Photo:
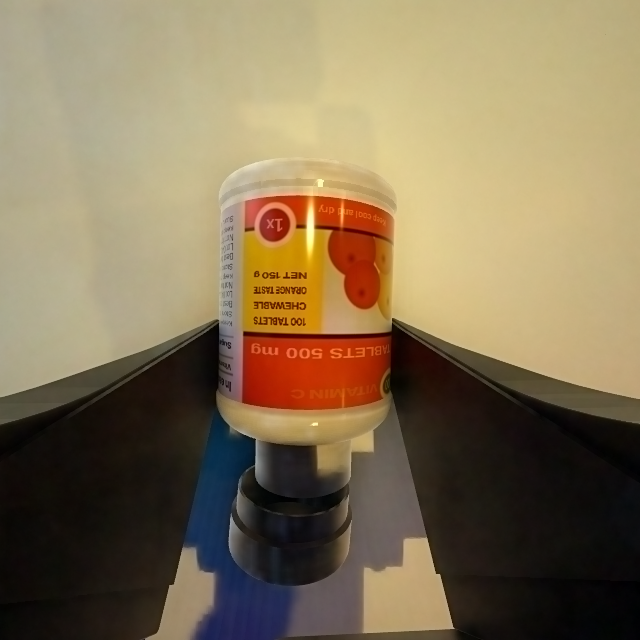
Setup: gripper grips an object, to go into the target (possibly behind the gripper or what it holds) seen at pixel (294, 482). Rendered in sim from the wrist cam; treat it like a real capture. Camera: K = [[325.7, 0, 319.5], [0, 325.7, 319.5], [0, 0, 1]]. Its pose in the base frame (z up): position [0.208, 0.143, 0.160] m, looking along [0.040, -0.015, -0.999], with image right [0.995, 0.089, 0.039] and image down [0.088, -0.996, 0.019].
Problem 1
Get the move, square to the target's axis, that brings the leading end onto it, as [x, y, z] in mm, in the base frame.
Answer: [-2.6, 0.0, 2.1]

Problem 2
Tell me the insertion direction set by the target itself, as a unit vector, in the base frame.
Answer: [0.00, -1.00, 0.00]

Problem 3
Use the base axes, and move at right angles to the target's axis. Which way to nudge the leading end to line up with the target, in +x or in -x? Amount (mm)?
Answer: -x, 3 mm

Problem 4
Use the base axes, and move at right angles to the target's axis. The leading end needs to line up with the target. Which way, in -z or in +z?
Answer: +z

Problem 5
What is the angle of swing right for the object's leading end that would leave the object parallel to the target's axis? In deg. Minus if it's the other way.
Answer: -4

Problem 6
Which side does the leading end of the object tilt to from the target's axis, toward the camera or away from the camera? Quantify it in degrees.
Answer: Away, 1°

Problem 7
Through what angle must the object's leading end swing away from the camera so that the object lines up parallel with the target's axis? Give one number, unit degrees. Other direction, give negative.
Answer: -1

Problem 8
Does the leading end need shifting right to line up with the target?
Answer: No

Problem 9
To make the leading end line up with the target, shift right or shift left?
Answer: Left

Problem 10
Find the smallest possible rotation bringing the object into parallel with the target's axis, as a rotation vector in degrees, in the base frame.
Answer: [0, 0, -4]

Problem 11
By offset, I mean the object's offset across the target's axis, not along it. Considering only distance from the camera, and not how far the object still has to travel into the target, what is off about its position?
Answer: It is too far from the camera

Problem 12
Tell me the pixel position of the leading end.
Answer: [303, 471]

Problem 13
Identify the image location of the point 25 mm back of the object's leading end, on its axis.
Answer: [304, 397]

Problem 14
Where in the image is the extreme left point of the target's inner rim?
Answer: [241, 478]

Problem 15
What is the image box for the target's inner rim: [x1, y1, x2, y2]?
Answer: [240, 458, 346, 514]

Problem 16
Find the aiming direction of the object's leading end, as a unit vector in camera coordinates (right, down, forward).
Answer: [-0.02, 1.00, 0.03]

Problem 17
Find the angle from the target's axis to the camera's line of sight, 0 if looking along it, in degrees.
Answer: 62°

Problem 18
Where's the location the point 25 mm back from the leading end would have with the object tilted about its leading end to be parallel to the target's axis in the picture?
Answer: [309, 397]

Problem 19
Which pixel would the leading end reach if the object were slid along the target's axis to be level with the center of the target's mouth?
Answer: [302, 479]
